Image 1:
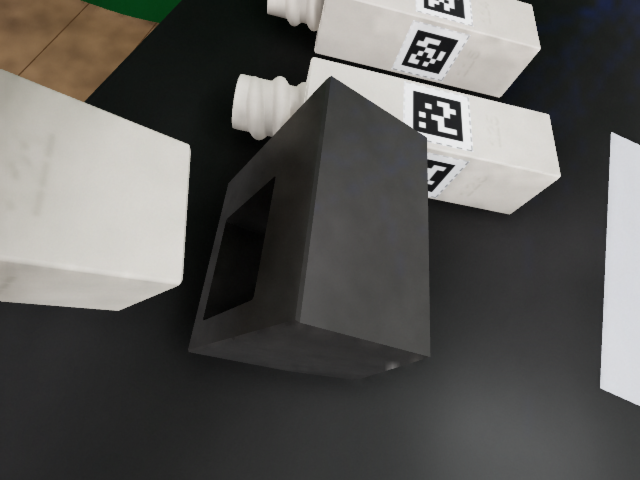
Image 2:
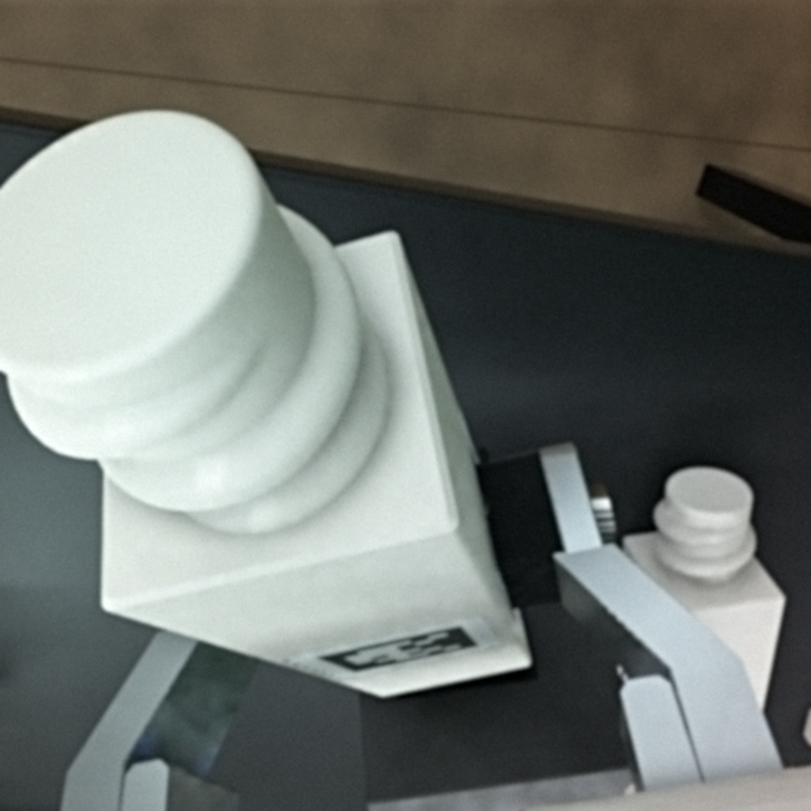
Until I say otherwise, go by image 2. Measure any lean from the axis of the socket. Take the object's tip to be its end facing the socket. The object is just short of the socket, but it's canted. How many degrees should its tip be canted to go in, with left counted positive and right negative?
+8.8°
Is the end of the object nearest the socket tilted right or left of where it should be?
right
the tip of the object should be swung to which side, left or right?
left
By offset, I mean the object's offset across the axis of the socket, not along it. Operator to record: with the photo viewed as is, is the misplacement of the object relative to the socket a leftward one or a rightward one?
Leftward
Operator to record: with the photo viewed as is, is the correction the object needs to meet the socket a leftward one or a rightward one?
Rightward
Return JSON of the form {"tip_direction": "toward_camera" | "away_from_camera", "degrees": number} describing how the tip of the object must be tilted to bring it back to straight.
{"tip_direction": "toward_camera", "degrees": 12.6}
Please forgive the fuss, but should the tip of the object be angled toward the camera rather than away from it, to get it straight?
Yes
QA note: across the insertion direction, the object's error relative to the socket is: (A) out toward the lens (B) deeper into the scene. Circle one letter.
A
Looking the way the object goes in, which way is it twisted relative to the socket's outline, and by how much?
Counterclockwise, 1.7°
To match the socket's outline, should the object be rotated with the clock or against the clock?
with
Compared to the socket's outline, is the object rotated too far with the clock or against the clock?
against
